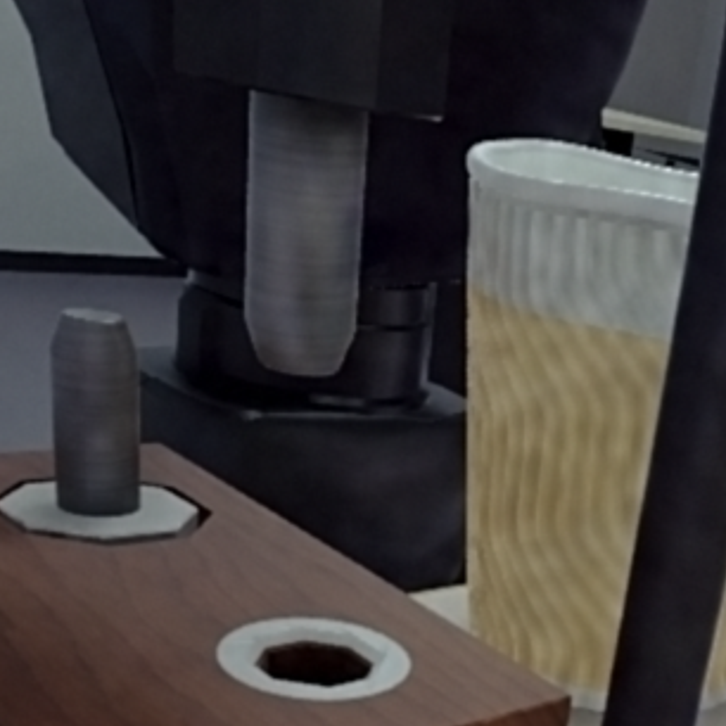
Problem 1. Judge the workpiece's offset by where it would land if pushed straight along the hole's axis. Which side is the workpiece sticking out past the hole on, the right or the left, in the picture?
left

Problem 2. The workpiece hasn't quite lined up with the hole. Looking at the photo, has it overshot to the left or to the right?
It has overshot to the left.

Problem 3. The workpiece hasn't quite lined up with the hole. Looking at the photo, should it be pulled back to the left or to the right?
It should be pulled back to the right.

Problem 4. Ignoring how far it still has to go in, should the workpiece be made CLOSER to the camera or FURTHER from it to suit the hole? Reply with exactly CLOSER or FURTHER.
FURTHER

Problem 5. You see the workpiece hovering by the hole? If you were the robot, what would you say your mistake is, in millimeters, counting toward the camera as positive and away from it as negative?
+1.2 mm
